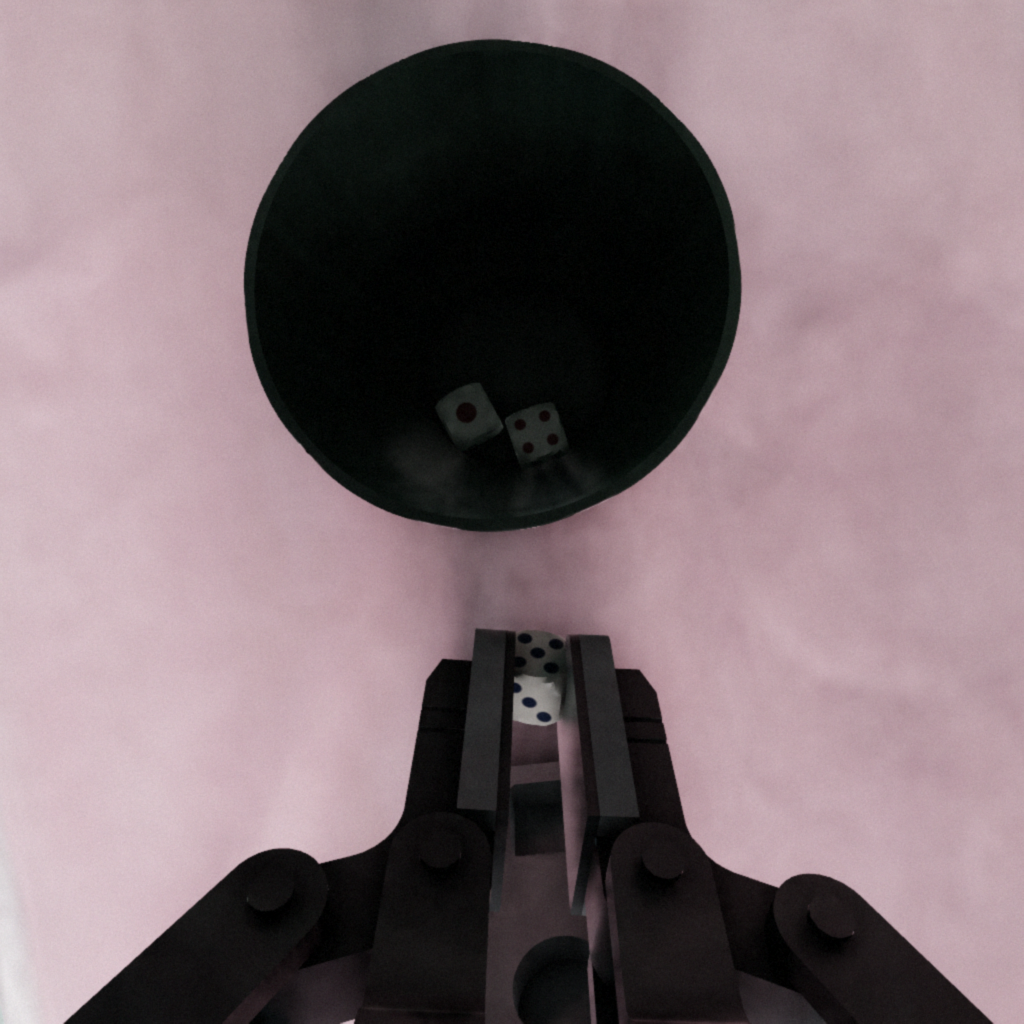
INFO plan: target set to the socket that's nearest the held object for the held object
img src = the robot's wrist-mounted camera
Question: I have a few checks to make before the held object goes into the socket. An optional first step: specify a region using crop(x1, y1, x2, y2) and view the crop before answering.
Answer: crop(380, 580, 740, 940)
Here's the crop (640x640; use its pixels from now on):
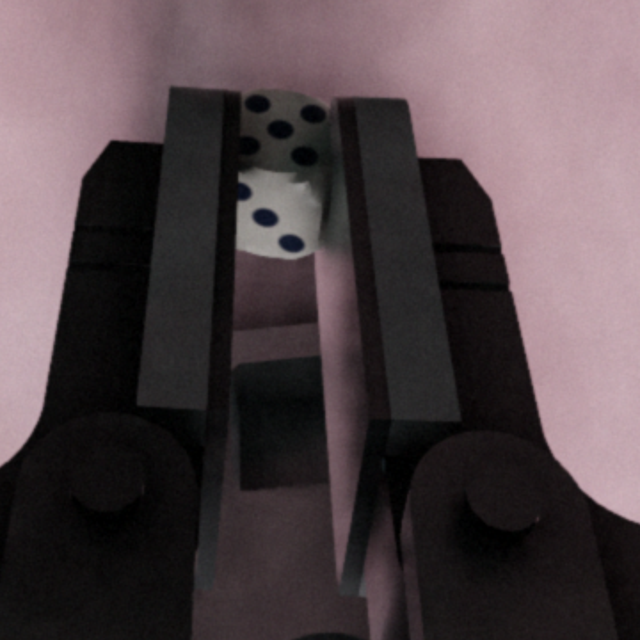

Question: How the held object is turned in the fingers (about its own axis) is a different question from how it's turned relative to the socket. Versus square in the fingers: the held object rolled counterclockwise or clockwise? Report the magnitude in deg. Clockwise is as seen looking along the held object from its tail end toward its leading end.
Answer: 10° clockwise

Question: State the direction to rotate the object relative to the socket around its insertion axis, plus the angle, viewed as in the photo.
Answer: counterclockwise, 12°

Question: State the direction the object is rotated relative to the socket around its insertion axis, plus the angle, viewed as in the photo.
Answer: clockwise, 12°

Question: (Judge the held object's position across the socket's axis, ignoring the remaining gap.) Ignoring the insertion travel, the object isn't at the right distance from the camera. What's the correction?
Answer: Move it farther from the camera.

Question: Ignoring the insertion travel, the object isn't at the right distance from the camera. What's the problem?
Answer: It's too close to the camera.
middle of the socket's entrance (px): (306, 417)
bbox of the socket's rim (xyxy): [230, 349, 389, 492]

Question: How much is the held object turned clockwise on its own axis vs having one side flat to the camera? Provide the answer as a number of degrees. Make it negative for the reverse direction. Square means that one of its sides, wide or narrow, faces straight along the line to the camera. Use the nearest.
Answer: 5
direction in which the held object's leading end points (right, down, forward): [-0.06, 0.82, 0.57]

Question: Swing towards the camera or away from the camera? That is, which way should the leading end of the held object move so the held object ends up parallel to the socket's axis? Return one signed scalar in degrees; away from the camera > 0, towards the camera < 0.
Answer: -5

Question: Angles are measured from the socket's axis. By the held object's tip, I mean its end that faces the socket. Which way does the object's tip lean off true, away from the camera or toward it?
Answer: Away

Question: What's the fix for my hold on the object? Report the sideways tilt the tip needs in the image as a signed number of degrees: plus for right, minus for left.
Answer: 11°

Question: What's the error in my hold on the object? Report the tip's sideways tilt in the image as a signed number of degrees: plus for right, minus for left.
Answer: -11°
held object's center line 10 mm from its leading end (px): (279, 141)
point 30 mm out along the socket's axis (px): (273, 223)
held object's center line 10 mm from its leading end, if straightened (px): (258, 136)
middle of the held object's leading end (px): (271, 213)
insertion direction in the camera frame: [0.14, 0.85, 0.50]

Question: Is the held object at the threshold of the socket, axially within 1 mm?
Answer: no
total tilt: 12°
